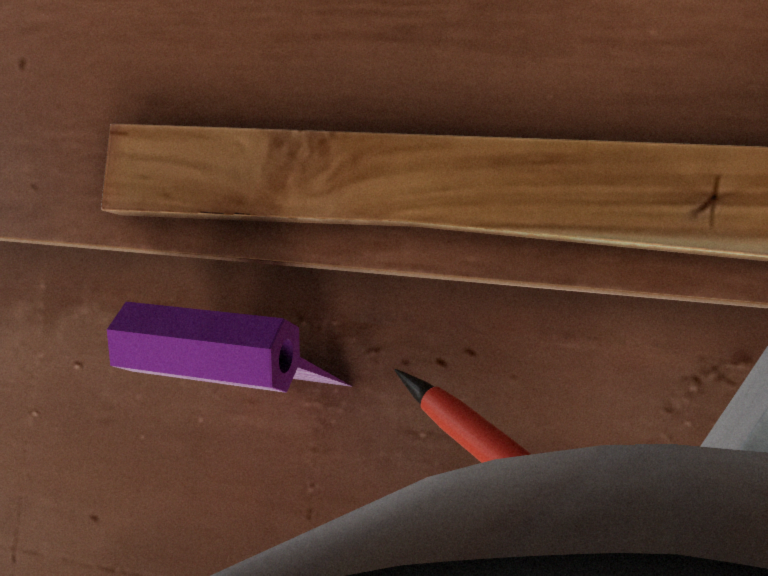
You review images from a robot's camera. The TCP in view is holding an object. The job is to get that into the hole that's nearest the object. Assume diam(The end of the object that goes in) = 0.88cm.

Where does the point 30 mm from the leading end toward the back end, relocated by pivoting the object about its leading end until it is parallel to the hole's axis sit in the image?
(505, 383)
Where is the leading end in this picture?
(395, 369)
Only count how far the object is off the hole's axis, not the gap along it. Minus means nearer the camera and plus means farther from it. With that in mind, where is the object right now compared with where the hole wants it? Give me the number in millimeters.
+1.5 mm
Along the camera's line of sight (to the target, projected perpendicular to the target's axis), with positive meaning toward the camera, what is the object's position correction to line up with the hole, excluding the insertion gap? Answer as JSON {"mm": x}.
{"mm": 1.5}
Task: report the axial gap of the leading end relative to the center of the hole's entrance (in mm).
31.7 mm
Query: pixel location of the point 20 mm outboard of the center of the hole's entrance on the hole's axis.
(352, 364)
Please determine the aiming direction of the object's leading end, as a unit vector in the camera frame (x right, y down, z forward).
[-0.66, -0.47, 0.59]
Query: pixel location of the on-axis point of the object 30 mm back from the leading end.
(475, 434)
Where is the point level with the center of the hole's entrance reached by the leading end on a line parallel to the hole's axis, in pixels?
(288, 356)
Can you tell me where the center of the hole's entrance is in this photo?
(286, 356)
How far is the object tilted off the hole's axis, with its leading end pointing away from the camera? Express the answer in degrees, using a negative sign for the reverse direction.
21
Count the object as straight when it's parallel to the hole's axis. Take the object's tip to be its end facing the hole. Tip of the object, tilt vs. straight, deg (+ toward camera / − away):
-21°
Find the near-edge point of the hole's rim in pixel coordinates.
(279, 355)
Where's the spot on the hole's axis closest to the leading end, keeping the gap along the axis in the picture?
(393, 369)
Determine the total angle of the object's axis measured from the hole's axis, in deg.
34 degrees
